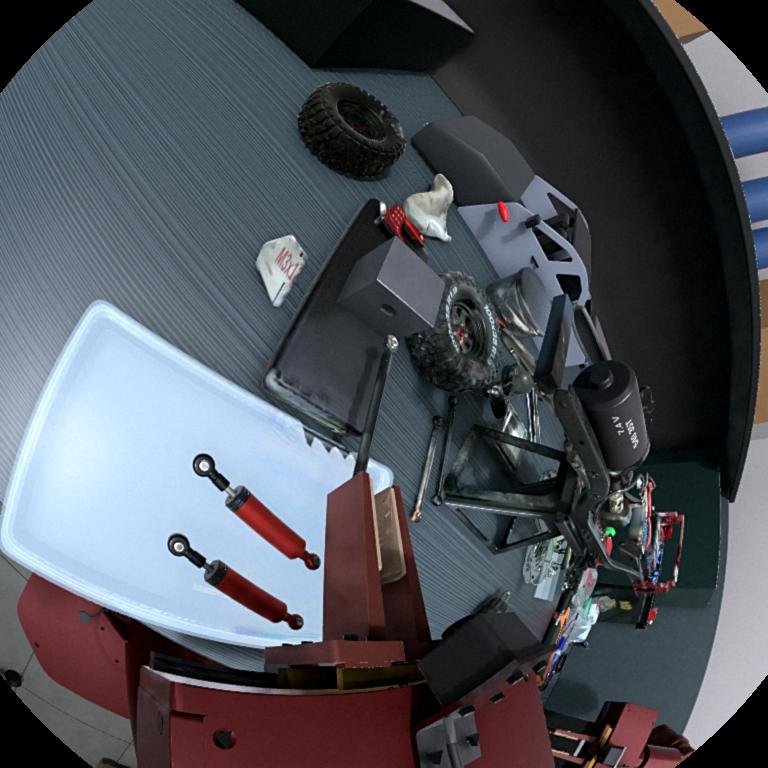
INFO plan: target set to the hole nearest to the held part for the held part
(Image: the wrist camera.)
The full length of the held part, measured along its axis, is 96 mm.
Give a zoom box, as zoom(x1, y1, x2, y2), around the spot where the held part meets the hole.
zoom(330, 270, 460, 400)
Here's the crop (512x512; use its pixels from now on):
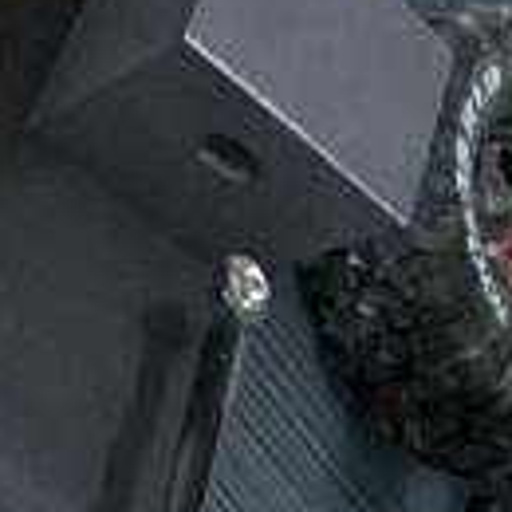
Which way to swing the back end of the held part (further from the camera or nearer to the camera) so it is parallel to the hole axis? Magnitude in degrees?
7 degrees further
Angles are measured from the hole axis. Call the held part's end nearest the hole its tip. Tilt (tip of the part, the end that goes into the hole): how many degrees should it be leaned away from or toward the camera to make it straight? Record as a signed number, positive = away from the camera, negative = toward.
-7°
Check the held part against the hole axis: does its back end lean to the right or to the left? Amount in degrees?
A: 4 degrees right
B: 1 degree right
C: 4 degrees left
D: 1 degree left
A
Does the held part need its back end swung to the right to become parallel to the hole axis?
No
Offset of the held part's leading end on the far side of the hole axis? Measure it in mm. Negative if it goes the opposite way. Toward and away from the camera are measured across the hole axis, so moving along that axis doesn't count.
1.2
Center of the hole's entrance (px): (230, 158)
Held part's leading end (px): (242, 264)
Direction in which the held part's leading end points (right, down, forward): [0.19, -0.85, 0.49]
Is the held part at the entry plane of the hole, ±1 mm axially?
No
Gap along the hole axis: 15.8 mm
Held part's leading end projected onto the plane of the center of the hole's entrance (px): (272, 178)
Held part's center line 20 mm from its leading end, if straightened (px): (200, 385)
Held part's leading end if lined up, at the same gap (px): (198, 244)
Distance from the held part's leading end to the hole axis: 6.9 mm
